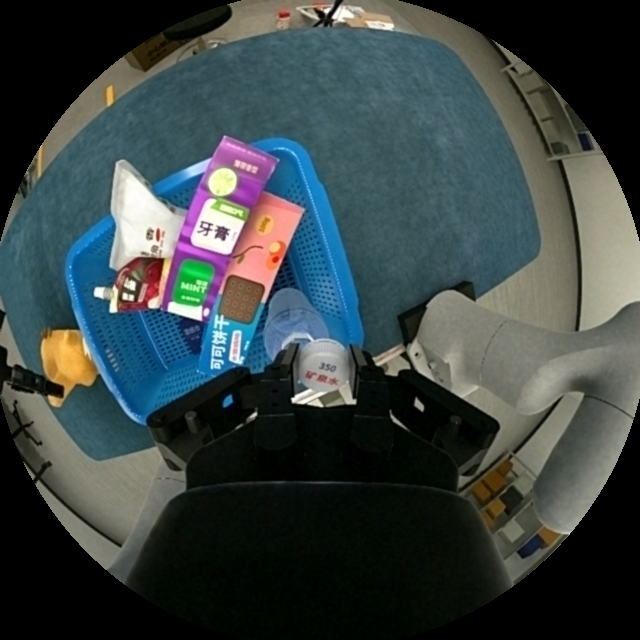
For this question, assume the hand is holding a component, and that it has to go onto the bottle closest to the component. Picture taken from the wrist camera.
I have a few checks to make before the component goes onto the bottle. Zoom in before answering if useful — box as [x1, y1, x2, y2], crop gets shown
[290, 310, 410, 430]
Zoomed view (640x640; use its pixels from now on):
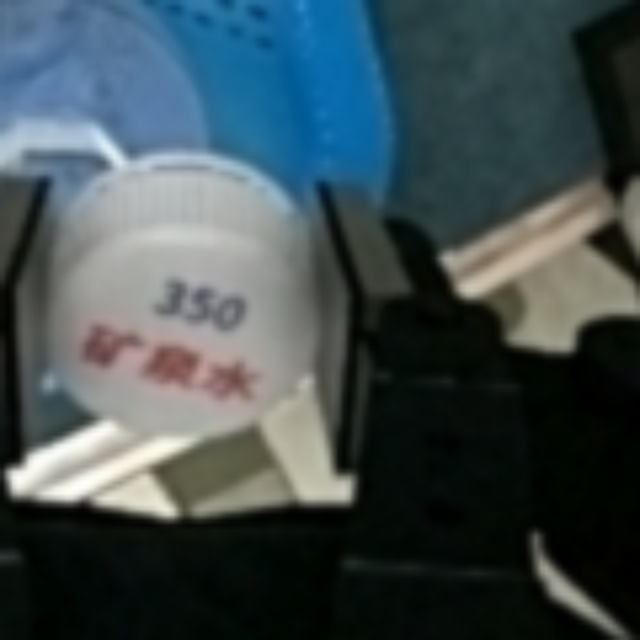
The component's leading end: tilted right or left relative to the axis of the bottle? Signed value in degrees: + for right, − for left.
+14
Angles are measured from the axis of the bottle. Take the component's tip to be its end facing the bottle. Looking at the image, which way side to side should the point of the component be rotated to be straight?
Left
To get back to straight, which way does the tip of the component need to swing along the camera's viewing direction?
Away from the camera
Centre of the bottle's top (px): [57, 240]
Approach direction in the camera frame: [-0.18, -0.25, 0.95]
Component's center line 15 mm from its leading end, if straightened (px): [207, 314]
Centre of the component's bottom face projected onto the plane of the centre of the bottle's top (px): [165, 227]
